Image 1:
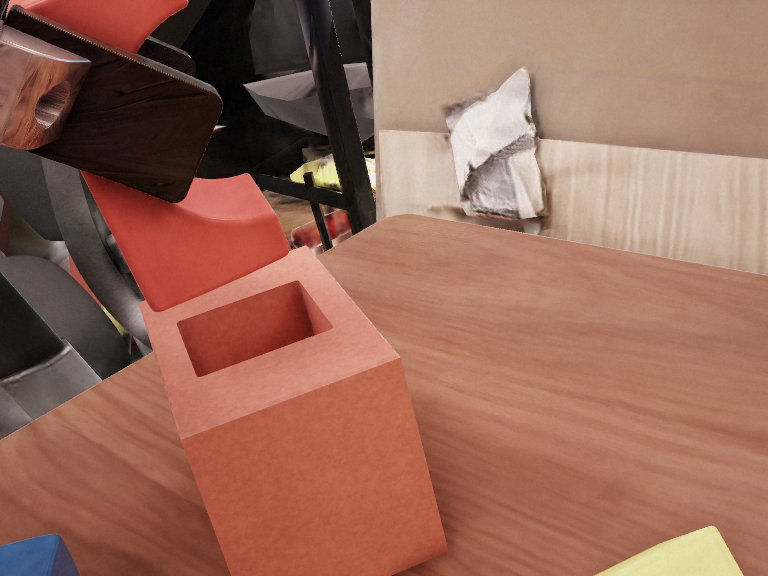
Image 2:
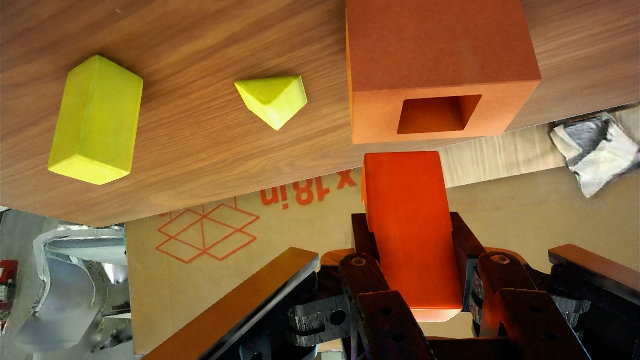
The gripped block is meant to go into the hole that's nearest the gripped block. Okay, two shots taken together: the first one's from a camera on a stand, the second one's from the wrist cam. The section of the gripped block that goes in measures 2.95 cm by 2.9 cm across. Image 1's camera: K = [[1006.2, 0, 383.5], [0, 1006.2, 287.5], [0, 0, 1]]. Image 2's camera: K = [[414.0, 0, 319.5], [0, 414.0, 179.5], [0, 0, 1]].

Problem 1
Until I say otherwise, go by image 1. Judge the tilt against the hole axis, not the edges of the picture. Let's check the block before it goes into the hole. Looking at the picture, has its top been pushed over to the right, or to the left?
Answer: Left

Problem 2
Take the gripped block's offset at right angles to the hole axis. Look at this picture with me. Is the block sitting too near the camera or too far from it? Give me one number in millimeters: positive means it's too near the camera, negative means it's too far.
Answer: +21.0 mm

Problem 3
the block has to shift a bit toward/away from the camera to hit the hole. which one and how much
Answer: away, 21.0 mm

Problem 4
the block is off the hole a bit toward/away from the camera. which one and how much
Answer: toward, 21.0 mm

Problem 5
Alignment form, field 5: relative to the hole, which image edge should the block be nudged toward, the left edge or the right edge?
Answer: Right edge

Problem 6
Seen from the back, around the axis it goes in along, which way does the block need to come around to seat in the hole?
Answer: Counterclockwise

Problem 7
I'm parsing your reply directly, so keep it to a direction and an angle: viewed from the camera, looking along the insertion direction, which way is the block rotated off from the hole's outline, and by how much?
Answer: clockwise 2°

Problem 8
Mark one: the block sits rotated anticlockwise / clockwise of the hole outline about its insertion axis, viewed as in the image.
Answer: clockwise
